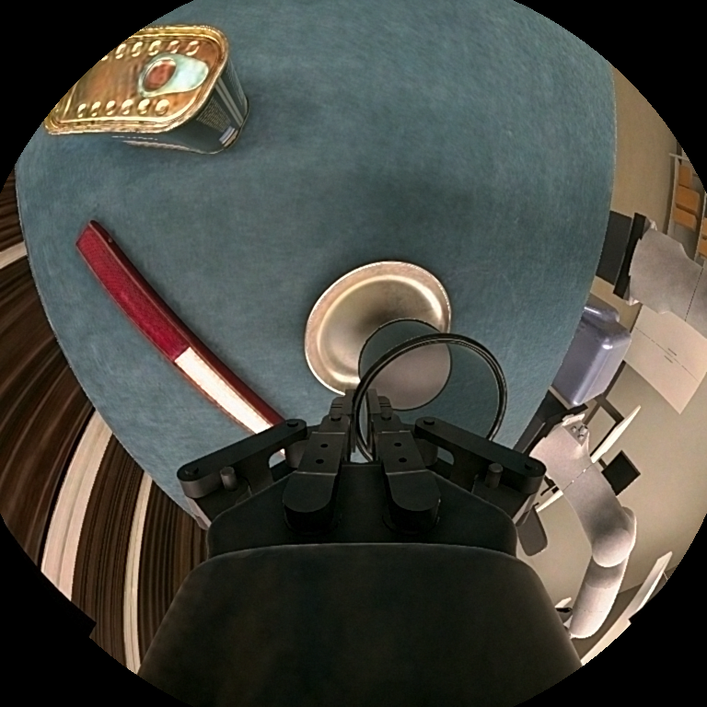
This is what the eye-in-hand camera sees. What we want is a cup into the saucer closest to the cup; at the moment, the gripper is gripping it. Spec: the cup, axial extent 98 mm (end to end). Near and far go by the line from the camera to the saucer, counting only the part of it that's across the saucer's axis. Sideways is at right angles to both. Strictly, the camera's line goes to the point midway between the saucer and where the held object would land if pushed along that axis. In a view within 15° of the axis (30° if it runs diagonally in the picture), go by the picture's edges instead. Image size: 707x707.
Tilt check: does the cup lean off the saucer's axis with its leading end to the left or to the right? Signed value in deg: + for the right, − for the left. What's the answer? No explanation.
1
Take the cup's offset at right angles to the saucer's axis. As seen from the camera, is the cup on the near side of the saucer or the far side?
far
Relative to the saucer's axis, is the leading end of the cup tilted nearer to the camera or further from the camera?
Further
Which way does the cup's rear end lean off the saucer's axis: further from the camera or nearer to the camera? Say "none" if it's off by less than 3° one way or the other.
Nearer
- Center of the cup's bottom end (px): [406, 366]
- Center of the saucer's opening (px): [384, 338]
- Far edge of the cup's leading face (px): [428, 401]
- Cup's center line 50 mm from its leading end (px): [419, 387]
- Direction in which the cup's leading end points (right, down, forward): [0.00, -0.25, 0.97]
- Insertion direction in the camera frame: [-0.25, -0.56, 0.79]
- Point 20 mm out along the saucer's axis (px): [392, 350]
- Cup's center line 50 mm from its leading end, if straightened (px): [431, 405]
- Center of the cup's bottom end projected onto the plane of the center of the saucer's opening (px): [396, 352]
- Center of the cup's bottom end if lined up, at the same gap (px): [393, 352]
